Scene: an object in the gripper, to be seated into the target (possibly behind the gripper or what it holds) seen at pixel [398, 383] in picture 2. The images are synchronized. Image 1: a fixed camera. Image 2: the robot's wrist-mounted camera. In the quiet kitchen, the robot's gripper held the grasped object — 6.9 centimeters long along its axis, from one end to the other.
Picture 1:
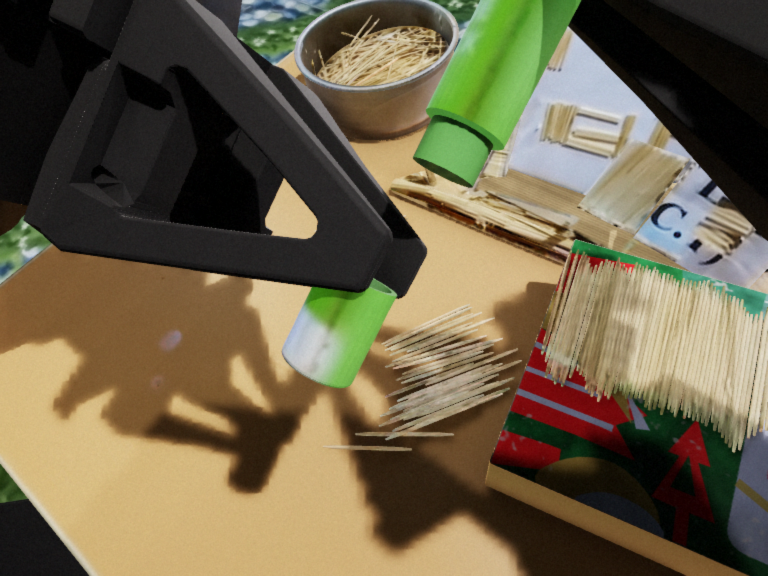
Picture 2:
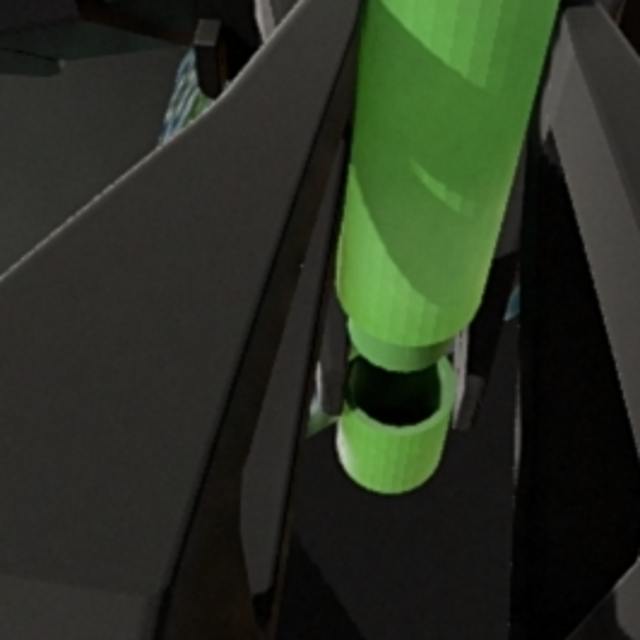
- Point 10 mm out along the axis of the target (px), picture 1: (380, 239)
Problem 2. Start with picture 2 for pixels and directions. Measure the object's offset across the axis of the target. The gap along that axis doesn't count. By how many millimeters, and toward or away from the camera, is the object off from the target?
7 mm toward the camera.
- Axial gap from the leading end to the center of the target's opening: 29 mm
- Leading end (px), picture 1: (442, 173)
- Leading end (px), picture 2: (402, 325)
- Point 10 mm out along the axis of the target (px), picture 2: (403, 352)
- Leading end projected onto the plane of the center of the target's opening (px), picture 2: (388, 421)
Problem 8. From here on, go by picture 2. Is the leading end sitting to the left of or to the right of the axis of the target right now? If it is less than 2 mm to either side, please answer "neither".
neither
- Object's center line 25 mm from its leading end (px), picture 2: (420, 213)
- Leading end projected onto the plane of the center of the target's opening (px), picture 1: (382, 290)
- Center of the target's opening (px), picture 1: (361, 277)
